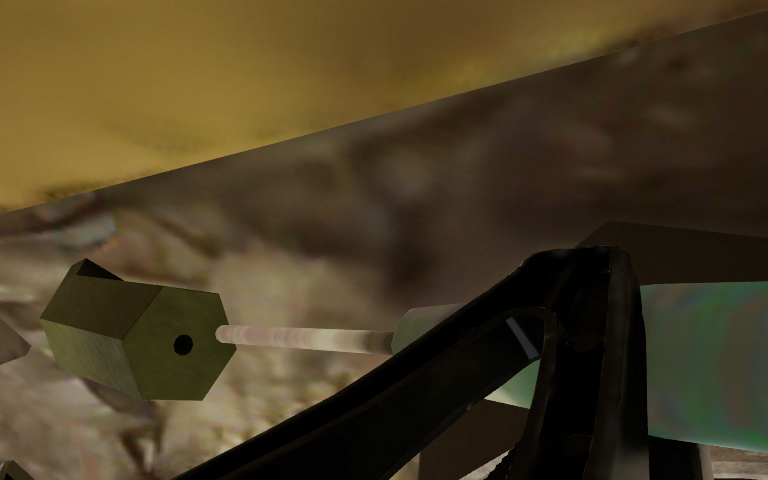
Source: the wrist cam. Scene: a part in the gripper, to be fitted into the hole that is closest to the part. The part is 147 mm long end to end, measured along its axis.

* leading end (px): (220, 333)
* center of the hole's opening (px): (183, 345)
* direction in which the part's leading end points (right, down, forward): [-0.68, 0.07, 0.73]
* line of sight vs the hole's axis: 29°
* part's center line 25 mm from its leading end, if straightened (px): (286, 347)

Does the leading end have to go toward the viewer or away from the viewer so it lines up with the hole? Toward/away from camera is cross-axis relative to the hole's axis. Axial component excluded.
toward

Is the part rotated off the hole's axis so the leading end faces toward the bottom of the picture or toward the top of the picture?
down

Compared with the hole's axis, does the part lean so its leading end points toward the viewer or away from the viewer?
away
